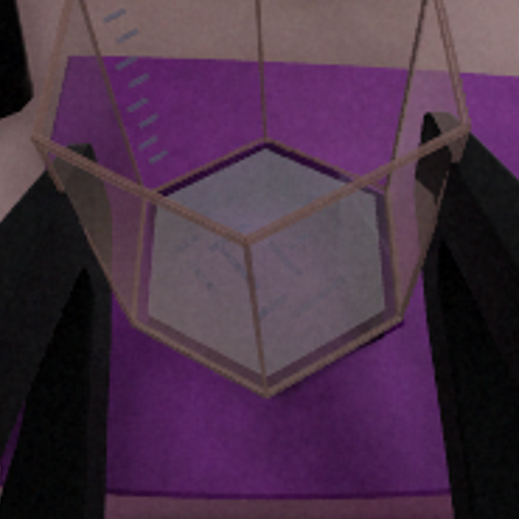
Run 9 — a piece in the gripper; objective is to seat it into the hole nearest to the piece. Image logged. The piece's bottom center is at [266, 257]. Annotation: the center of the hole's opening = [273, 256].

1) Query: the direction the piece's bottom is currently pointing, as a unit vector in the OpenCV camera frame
[0.00, 0.58, 0.81]
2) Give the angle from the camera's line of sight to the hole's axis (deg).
30
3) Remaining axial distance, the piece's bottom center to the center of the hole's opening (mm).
6 mm
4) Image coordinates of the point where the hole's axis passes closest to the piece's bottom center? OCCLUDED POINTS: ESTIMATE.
[276, 235]
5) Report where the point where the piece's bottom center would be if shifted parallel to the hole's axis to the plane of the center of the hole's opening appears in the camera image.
[263, 277]
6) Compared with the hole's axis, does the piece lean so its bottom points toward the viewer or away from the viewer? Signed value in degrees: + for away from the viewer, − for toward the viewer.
0
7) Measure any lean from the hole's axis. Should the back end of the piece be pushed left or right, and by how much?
Right, 6°
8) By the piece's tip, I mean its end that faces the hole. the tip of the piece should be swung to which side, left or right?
left
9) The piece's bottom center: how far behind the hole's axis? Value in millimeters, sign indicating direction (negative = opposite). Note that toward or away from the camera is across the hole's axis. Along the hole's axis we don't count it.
-4
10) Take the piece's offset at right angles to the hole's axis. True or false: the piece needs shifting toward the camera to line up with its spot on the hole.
False
